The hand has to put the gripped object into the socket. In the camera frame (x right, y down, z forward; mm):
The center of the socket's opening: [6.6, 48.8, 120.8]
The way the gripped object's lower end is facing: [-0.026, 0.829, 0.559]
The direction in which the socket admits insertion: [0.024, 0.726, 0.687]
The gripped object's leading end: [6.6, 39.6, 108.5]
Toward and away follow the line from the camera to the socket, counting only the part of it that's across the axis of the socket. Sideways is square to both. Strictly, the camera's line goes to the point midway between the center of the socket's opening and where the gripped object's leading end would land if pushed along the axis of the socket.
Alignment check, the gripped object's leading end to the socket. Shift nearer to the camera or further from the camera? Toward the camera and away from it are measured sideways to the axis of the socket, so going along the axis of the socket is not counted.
Further
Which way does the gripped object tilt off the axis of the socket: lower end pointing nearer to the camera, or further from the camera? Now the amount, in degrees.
Nearer, 10 deg
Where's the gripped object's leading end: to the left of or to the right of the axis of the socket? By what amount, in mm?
Right, 1 mm
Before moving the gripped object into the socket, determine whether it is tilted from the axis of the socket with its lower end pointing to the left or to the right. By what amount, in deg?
Left, 2 deg
